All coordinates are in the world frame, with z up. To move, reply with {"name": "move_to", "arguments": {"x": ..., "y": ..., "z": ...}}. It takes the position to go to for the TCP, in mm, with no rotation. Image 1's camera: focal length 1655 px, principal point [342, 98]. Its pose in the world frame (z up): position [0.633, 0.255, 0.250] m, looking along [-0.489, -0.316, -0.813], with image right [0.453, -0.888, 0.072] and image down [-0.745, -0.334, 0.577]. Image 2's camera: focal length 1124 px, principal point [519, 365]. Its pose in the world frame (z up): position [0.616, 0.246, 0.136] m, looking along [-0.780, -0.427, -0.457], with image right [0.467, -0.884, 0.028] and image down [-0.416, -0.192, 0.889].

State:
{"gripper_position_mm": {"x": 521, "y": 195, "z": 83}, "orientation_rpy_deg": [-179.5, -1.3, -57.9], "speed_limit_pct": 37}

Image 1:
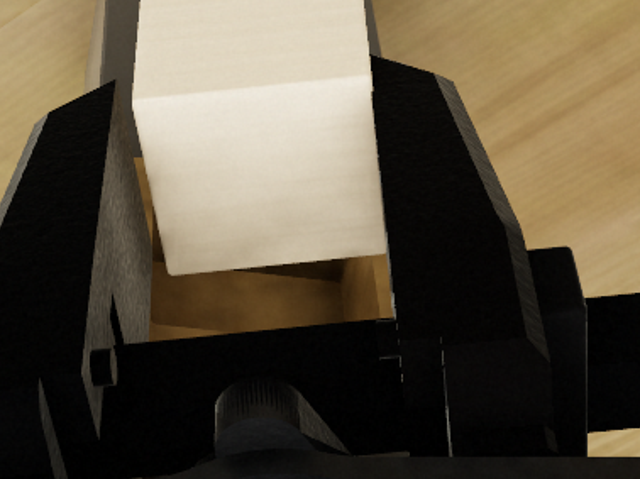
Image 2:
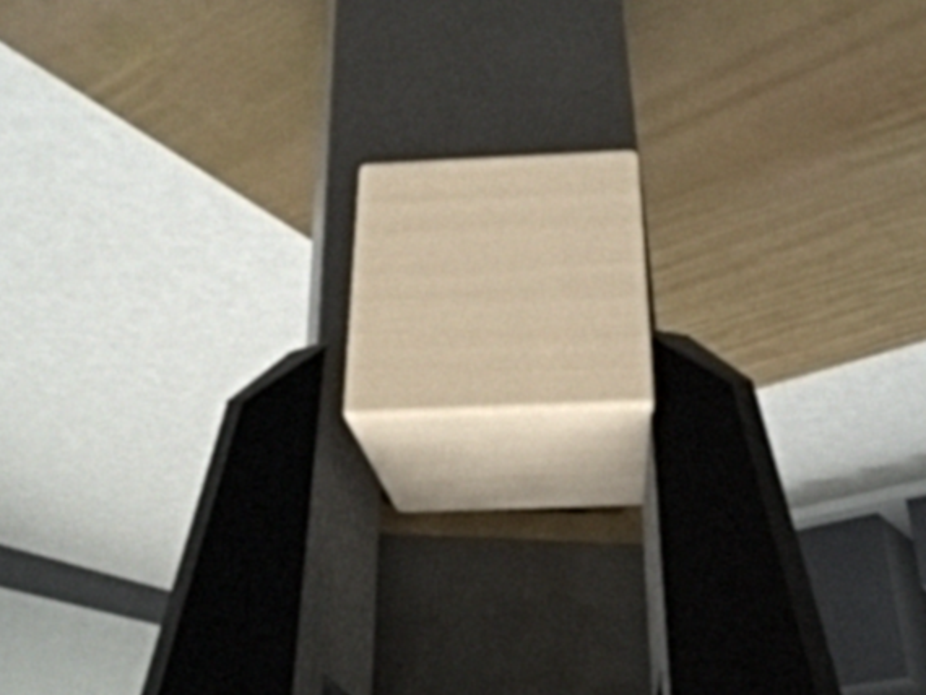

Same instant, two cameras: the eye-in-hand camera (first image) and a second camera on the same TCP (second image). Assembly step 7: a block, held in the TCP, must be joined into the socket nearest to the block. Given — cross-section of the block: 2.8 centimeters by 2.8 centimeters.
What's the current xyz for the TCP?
{"x": 521, "y": 195, "z": 83}

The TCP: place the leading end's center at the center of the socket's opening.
{"name": "move_to", "arguments": {"x": 504, "y": 188, "z": 74}}

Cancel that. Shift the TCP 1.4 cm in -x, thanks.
{"name": "move_to", "arguments": {"x": 507, "y": 195, "z": 83}}
